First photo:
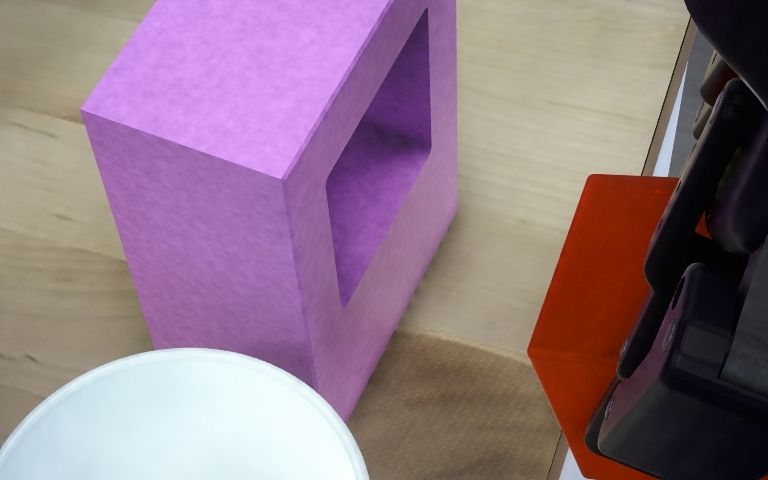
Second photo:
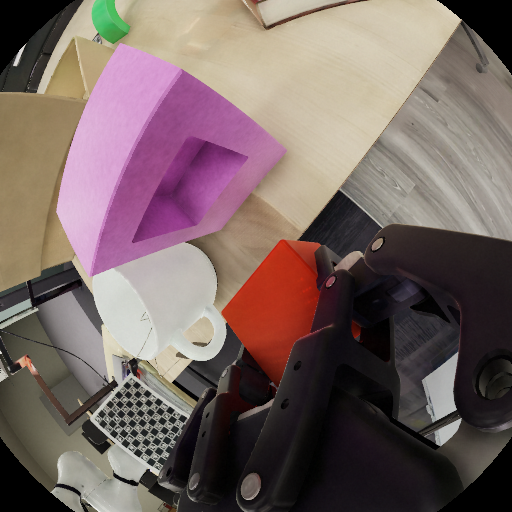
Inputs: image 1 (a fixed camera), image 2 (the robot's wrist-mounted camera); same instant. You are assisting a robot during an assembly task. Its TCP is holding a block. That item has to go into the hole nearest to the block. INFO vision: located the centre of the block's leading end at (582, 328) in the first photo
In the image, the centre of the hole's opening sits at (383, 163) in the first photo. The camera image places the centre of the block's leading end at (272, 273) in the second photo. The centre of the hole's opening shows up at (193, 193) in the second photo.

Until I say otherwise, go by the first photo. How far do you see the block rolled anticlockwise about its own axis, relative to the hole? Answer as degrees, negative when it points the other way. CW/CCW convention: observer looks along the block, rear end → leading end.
-1

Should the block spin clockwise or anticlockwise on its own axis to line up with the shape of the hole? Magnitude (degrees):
1 deg anticlockwise

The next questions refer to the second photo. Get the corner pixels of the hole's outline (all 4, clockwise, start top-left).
(188, 135), (249, 157), (197, 225), (130, 244)

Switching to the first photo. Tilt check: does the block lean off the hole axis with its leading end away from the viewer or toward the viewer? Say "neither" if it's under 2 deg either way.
away

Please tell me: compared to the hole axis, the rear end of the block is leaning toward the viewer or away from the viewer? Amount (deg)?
13 deg toward

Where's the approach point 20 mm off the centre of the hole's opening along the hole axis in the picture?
(461, 190)

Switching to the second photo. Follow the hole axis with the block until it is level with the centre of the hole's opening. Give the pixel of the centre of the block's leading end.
(207, 206)

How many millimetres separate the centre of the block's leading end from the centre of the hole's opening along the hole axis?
55 mm

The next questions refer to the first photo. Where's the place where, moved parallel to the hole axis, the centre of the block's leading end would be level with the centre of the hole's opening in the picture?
(369, 252)

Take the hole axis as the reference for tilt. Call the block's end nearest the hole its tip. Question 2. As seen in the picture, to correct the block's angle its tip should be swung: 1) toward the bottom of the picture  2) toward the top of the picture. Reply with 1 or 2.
2

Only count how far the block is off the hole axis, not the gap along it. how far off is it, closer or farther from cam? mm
farther, 14 mm

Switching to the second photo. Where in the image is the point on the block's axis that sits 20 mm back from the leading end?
(296, 300)

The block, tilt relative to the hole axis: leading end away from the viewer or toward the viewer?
away

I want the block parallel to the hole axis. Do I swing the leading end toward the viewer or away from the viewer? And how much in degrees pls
20 deg toward

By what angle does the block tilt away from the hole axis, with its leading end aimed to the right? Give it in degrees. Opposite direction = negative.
3
